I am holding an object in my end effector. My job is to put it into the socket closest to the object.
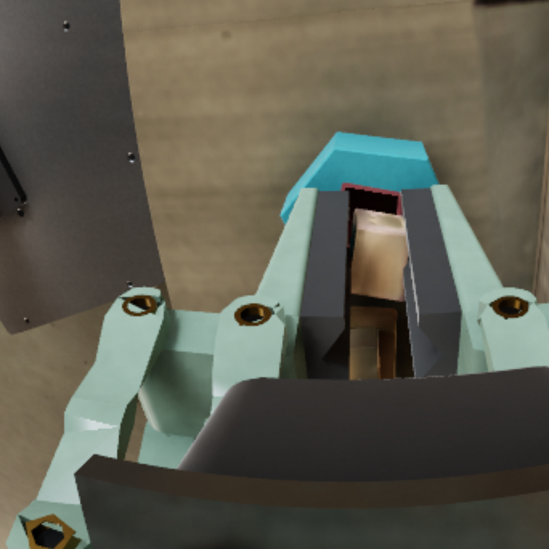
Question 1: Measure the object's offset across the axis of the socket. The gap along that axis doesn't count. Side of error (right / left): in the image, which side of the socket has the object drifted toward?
Right
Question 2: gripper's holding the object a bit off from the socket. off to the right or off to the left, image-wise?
to the right
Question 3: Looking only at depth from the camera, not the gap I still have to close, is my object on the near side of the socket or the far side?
It's on the far side.
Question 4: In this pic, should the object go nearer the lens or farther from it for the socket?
Nearer
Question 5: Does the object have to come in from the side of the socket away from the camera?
Yes
